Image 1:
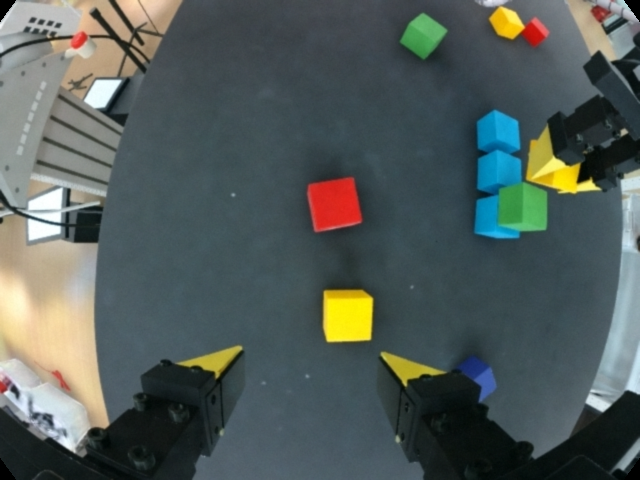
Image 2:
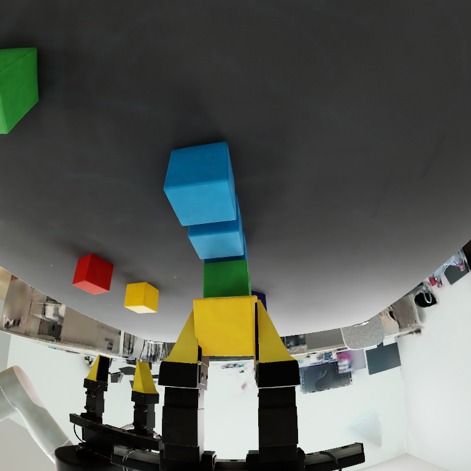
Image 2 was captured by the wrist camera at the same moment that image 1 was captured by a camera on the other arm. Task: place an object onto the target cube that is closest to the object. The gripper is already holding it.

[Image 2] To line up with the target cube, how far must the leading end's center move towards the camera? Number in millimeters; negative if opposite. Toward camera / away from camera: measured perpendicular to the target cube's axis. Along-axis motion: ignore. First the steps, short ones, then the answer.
Image 2: leading end at [227, 297], target cube at [217, 246]
Image 1: leading end at [541, 164], target cube at [510, 170]
Let g be the gap along the axis, d the offset away from image 2's camera, and s the offset to the right in image 2
s ≈ 5.0 mm
In image 2 it looks 28.0 mm out along the axis: 0.86 g + 0.5 d - 0.01 s = 28.0
In image 1 it looks 26.8 mm out along the axis: 0.73 g - 0.41 d + 0.54 s = 26.8
Solving: g = 32.8 mm, d = -0.3 mm
So: -0.3

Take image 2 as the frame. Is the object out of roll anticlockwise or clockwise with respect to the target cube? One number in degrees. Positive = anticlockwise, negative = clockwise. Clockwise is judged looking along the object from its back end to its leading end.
5

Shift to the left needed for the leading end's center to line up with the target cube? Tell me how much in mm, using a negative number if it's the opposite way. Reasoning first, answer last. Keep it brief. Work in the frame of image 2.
Leading end at [227, 297], target cube at [217, 246]
Gap along the axis ≈ 32.7 mm
Pushed straight on, it lands at [225, 246]
Its miss has a component of 8.2 px to the right
Scale that way ≈ 1.63 px/mm
Offset = 8.2 / 1.63 = 5.0 mm
So: 5.0

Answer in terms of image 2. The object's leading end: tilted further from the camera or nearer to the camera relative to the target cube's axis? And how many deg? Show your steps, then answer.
If it were straight, the object would be seen about 72° from end-on
It's seen about 91° from end-on
Its back end leans 91 - 72 = 19° further from the camera, so its leading end points nearer to the camera
So: 19 degrees nearer

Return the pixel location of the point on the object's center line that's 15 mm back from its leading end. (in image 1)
[554, 166]

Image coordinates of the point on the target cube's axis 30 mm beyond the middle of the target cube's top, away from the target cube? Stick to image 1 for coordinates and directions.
[534, 162]

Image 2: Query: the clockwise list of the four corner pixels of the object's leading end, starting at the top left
[192, 299], [209, 297], [257, 295], [251, 296]

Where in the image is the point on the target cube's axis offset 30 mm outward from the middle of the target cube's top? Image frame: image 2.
[218, 293]

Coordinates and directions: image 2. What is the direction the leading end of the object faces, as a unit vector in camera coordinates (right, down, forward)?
[-0.06, -0.97, 0.23]

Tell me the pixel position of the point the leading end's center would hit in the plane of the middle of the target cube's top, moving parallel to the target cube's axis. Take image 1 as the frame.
[514, 172]
